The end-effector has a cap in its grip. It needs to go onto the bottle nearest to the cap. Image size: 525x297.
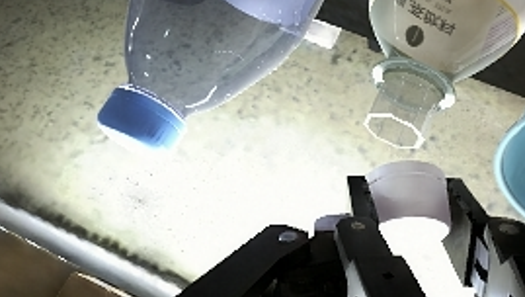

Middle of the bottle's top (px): [393, 131]
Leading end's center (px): [403, 181]
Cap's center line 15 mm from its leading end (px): [407, 220]
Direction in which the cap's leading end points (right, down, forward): [0.01, -0.84, 0.54]
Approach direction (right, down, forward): [0.41, -0.85, 0.33]
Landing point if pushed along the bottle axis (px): [418, 145]
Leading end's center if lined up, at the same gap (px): [377, 168]

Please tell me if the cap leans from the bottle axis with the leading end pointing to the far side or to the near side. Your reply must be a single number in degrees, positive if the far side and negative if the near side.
13

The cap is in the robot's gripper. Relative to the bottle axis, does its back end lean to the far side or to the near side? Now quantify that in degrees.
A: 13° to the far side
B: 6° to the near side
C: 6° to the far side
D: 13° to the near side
D

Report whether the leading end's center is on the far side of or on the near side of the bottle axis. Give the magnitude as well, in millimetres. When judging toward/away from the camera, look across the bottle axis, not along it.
Far side, 2.6 mm

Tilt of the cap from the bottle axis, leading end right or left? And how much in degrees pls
Left, 23°
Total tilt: 26°
